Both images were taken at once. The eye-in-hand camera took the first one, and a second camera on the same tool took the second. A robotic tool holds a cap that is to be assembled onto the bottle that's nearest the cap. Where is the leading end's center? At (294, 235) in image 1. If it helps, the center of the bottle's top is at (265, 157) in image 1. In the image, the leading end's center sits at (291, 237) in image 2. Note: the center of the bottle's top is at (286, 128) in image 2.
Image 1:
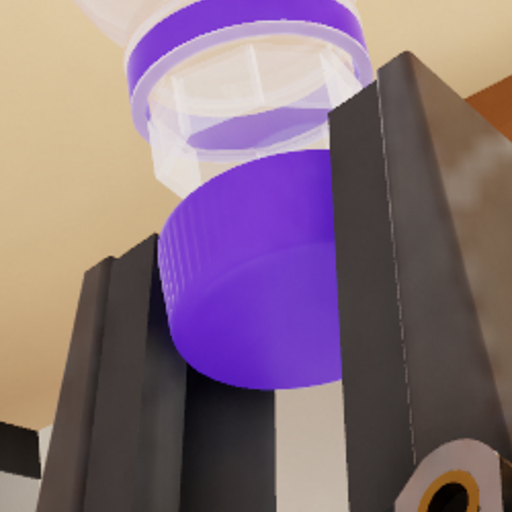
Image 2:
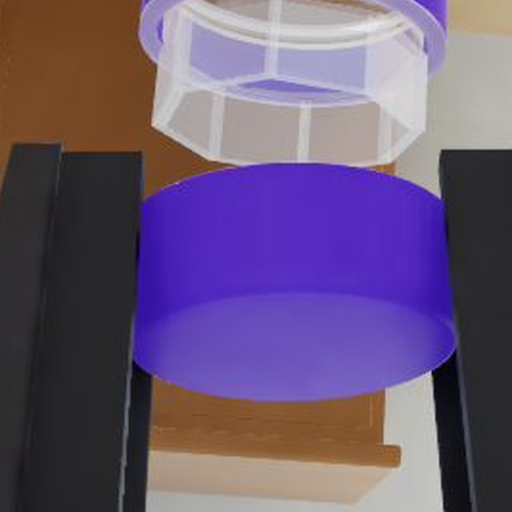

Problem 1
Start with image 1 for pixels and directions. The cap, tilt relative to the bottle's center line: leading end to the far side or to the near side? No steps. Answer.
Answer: Far side
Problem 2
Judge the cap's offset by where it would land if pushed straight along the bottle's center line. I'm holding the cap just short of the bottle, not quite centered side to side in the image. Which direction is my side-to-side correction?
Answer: Leftward.
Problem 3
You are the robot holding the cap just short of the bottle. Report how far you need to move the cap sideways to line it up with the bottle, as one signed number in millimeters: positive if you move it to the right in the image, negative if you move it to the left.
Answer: -1.5 mm
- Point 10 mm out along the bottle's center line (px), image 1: (280, 229)
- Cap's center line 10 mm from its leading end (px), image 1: (307, 306)
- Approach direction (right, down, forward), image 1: [-0.20, -0.78, 0.59]
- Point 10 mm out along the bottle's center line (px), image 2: (280, 223)
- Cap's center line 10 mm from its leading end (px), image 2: (293, 333)
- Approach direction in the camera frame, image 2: [0.05, -0.94, 0.34]
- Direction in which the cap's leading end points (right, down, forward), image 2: [-0.03, -0.89, 0.46]
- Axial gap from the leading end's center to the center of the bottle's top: 11.0 mm
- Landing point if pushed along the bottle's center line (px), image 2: (298, 132)
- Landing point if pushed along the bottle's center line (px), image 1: (278, 155)
